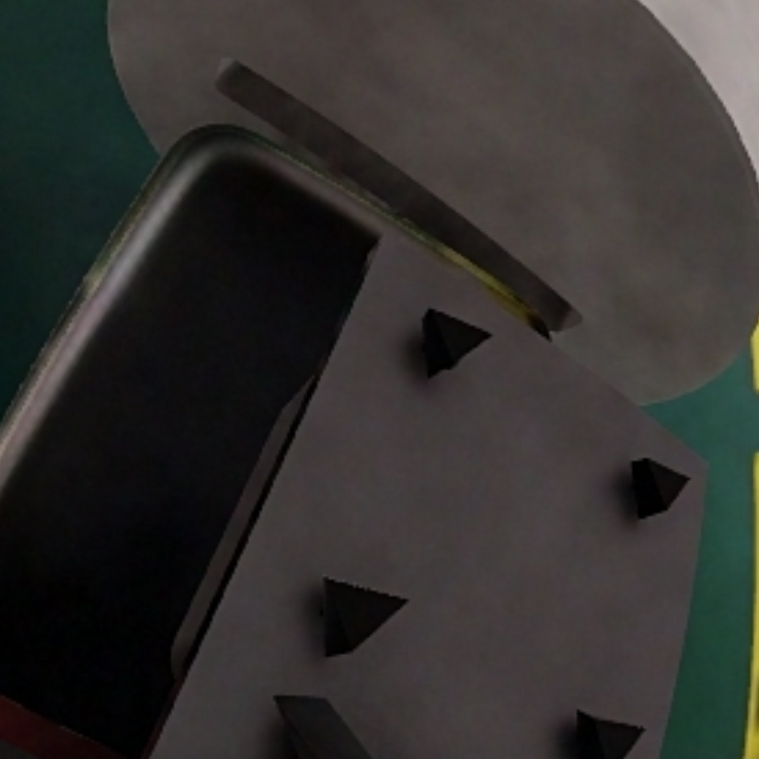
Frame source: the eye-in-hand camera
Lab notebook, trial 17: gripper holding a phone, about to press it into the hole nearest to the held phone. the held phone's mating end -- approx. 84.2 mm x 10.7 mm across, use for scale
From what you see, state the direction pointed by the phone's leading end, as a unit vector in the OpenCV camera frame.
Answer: [0.45, -0.89, 0.13]

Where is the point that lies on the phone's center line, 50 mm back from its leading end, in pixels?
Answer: [275, 443]

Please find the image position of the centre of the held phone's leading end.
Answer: [388, 221]

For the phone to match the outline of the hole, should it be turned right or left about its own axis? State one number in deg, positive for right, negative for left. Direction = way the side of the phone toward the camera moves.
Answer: -0.2

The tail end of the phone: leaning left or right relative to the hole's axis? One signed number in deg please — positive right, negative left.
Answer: +5.3

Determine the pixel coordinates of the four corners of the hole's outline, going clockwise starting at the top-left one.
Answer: [223, 52], [588, 320], [553, 334], [212, 88]

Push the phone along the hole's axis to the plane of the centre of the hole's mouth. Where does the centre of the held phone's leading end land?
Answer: [401, 201]

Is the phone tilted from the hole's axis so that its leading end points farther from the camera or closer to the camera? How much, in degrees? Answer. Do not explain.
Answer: farther, 1.0 degrees

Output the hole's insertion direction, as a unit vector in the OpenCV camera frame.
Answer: [0.53, -0.84, 0.12]
